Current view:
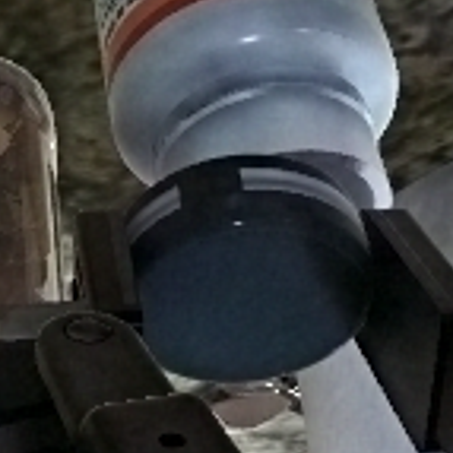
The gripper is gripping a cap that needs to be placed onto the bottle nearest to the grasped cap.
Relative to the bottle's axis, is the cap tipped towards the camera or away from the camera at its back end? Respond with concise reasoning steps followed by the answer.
If it were straight, the cap would be seen about 56° from end-on
It's seen about 47° from end-on
Its back end leans 56 - 47 = 9° towards the camera, so its leading end points away from the camera
Final answer: Towards
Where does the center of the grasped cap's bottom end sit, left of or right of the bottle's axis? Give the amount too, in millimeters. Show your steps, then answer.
Leading end at (234, 244), bottle at (279, 221)
Gap along the axis ≈ 5.8 mm
Pushed straight on, it lands at (228, 214)
Its miss has a component of 47.7 px left
Scale that way ≈ 6.25 px/mm
Offset = 47.7 / 6.25 = 7.6 mm
Final answer: Left, 7.6 mm
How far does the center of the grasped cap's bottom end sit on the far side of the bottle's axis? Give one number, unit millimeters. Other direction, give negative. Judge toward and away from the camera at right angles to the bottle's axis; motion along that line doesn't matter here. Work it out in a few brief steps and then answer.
Leading end at (234, 244), bottle at (279, 221)
Gap along the axis ≈ 5.8 mm
Pushed straight on, it lands at (228, 214)
Its miss has a component of 16.8 px towards the camera
Scale that way ≈ 3.49 px/mm
Offset = 16.8 / 3.49 = 4.8 mm
Final answer: -4.8
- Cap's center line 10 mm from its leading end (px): (244, 291)
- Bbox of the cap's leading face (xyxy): [112, 152, 358, 322]
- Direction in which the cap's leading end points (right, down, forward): [0.00, -0.70, 0.71]
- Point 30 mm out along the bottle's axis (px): (318, 384)
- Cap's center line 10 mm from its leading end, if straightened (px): (245, 297)
